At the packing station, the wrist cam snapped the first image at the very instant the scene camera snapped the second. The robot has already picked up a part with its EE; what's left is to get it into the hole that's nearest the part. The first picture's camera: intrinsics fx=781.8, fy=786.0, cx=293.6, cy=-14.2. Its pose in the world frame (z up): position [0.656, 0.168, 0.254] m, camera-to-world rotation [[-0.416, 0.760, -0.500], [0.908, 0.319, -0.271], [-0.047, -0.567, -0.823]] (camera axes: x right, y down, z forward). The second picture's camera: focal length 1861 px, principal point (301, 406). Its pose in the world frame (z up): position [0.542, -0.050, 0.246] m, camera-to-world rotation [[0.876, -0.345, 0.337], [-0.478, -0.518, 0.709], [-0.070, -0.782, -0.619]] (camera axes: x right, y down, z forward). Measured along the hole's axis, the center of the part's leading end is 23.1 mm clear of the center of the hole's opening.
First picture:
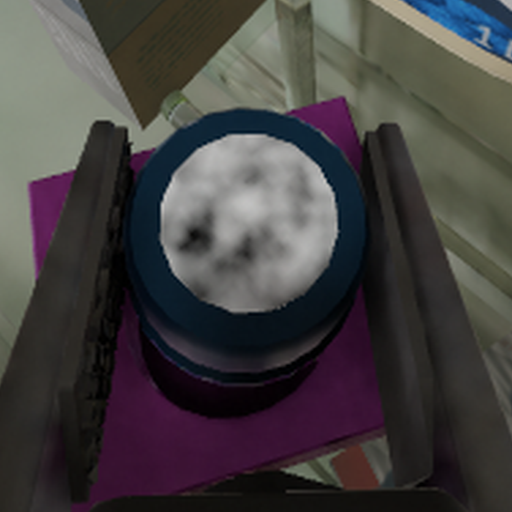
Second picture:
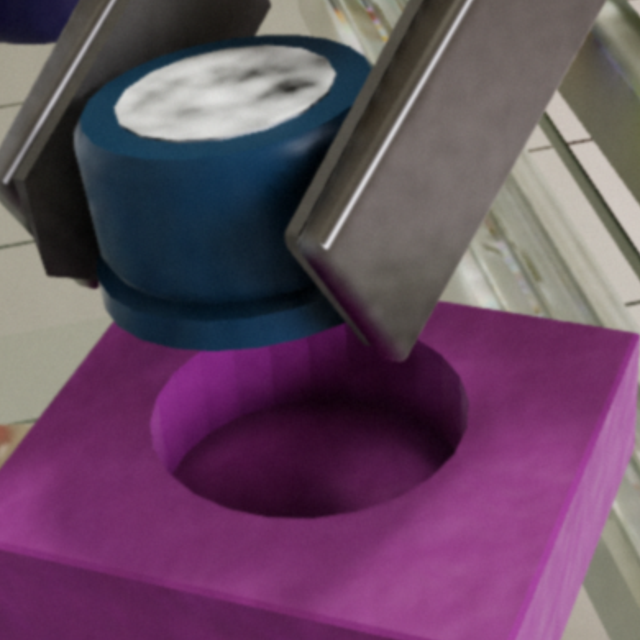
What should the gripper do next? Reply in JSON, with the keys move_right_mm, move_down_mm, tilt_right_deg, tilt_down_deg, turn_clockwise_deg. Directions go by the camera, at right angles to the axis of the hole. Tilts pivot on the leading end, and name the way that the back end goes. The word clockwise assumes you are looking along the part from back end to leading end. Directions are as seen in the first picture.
{"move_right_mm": -5.3, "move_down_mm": 1.3, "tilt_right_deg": -8, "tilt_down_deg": -1, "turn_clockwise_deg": 0}

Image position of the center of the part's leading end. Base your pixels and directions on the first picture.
(244, 258)

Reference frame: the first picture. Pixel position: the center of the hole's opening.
(229, 297)

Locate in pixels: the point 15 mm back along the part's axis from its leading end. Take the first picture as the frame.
(247, 235)

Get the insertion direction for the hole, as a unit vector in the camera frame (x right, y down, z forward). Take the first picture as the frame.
[0.05, 0.57, 0.82]

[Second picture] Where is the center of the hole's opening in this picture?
(309, 411)

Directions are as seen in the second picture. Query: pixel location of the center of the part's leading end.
(259, 266)

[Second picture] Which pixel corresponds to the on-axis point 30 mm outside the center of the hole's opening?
(293, 229)

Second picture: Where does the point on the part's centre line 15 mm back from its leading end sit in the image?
(239, 163)

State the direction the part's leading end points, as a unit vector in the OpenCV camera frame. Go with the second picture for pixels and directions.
[0.16, 0.83, 0.53]

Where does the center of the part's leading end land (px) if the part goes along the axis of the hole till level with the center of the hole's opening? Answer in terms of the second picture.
(273, 404)

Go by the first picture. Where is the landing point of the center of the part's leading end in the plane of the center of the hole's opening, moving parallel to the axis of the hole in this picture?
(255, 290)

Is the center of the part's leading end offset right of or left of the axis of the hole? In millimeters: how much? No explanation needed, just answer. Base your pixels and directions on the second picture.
4.8 mm left

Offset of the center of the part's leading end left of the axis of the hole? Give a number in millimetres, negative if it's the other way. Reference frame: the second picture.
4.8

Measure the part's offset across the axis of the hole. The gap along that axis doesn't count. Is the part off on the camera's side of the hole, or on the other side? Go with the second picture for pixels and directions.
the other side
